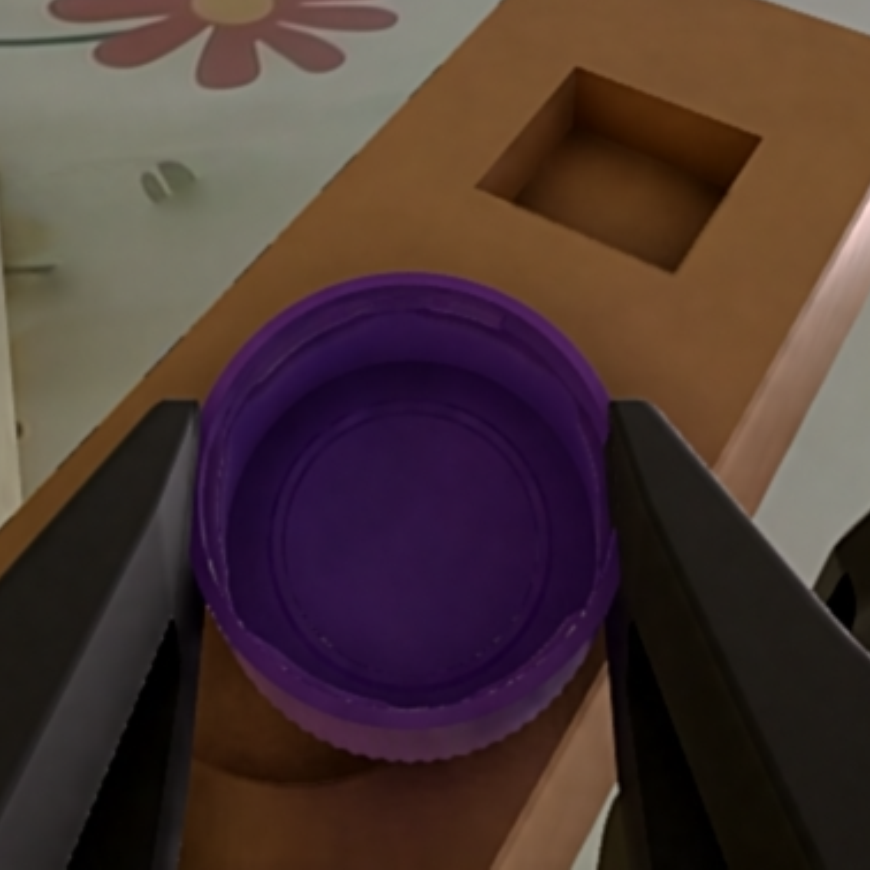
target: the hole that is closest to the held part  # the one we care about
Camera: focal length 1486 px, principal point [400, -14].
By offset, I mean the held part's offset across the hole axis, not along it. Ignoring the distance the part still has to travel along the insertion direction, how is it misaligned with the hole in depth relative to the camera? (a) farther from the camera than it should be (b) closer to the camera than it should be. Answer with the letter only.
b
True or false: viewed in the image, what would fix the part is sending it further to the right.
False
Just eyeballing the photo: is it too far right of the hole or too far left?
It's too far right.
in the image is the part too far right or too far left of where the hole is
too far right
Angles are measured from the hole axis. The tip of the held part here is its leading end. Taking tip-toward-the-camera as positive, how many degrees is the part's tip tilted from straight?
-18 degrees
